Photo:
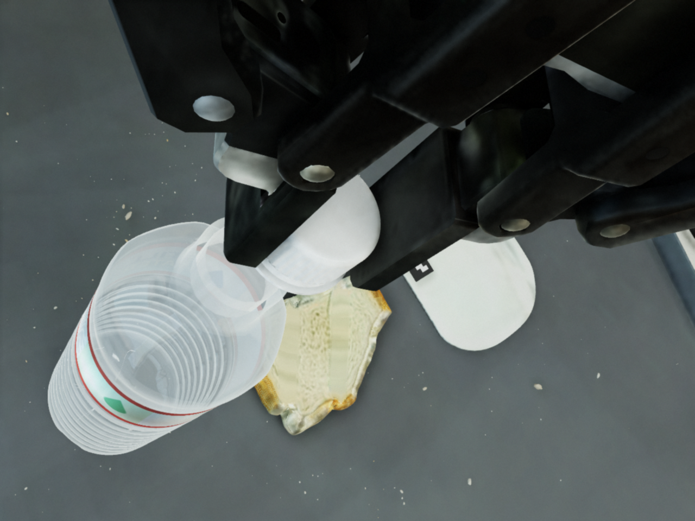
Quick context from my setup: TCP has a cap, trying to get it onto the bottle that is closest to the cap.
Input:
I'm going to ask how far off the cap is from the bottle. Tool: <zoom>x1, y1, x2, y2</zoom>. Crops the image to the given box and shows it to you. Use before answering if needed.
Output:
<zoom>170, 170, 410, 410</zoom>
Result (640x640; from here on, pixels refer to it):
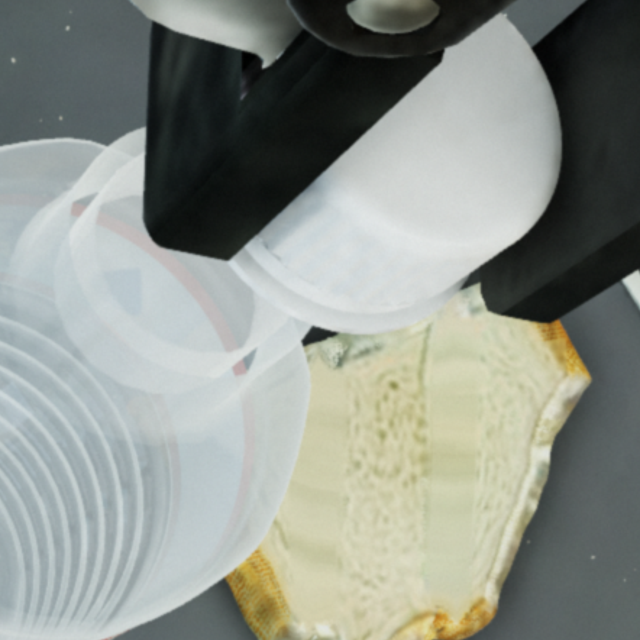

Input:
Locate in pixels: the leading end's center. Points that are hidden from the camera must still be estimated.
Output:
(337, 183)

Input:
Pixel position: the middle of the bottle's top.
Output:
(203, 247)

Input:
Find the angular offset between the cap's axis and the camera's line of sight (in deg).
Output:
36°

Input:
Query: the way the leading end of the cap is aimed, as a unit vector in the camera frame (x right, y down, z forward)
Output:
[-0.50, 0.36, 0.79]

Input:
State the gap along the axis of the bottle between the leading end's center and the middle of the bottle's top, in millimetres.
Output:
27.8 mm

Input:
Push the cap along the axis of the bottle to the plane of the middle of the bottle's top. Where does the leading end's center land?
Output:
(218, 290)

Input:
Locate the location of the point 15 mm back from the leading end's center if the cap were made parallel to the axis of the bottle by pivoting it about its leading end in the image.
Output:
(418, 110)

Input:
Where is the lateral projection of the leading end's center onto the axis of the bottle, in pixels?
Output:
(318, 133)

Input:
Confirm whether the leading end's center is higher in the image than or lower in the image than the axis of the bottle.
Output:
Lower

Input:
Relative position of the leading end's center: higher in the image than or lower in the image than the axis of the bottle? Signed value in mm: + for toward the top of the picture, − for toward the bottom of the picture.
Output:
-4.3

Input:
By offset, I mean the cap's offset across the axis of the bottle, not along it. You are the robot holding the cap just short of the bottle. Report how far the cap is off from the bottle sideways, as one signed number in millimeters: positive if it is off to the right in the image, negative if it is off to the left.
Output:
+1.9 mm

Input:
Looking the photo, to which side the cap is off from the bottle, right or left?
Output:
Right
